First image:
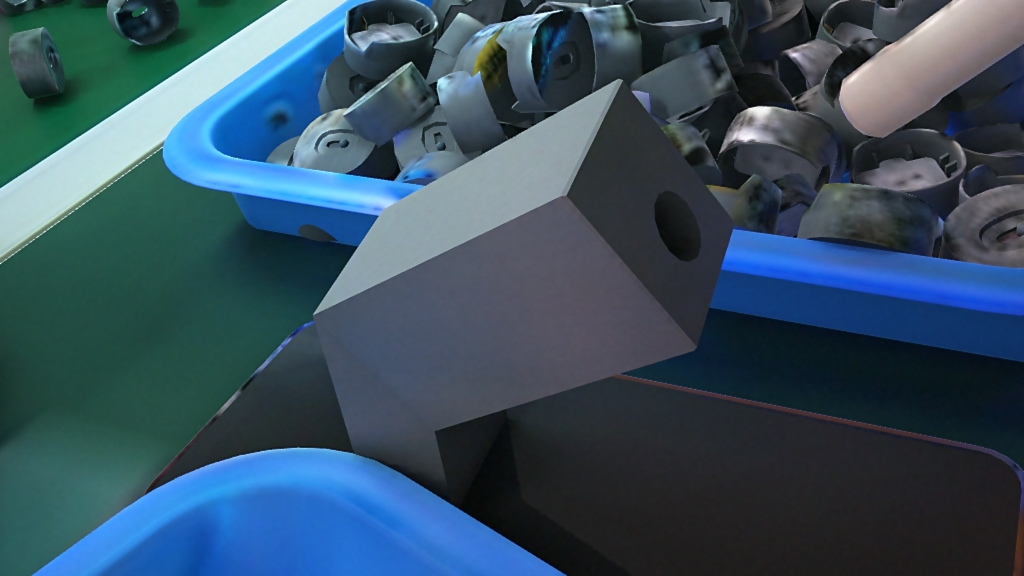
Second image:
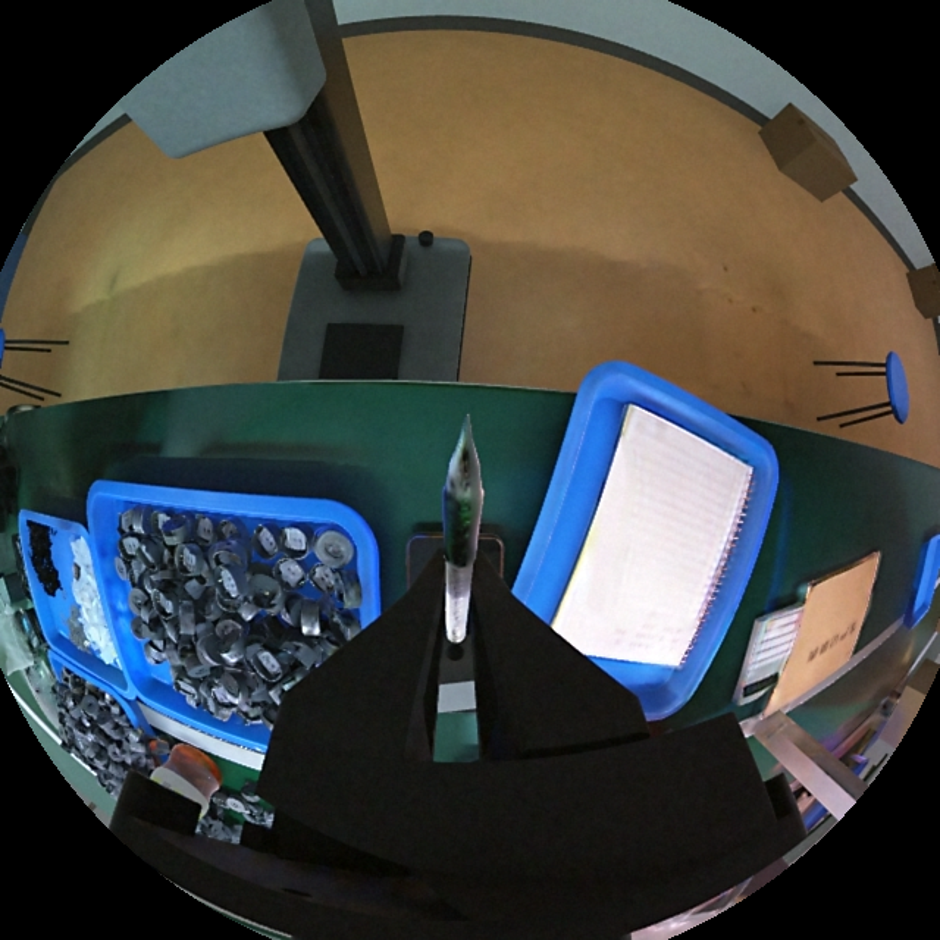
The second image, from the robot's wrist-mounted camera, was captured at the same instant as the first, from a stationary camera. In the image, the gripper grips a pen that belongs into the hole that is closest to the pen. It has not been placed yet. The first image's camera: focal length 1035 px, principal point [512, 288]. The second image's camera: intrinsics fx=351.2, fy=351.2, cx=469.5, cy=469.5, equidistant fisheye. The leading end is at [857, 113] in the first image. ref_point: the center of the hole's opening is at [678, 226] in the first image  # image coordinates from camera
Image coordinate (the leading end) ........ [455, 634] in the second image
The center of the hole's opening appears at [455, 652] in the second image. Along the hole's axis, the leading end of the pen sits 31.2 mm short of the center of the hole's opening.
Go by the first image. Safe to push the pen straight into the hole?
No. Swing the pen's tail end 11 degrees toward the bottom of the picture and 4 degrees further from the camera, pivoting on its leading end. Shift the pen 4.6 mm toward the bottom of the picture and 1.4 mm further from the camera. Then slide it straight in.
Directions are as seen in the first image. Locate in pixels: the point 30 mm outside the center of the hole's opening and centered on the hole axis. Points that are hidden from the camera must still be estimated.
[866, 148]
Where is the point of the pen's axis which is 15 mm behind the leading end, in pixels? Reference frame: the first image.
[961, 40]
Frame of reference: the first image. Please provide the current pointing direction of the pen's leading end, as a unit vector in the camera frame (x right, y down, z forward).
[-0.57, 0.44, 0.69]
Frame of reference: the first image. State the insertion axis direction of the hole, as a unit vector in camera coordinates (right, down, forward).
[-0.70, 0.29, 0.66]
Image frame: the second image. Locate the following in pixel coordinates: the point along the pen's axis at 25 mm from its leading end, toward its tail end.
[456, 618]
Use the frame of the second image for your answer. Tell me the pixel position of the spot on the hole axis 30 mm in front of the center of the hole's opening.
[456, 627]
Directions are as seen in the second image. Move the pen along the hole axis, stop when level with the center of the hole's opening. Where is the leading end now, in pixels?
[454, 659]
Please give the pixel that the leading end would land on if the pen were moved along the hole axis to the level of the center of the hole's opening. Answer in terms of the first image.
[661, 199]
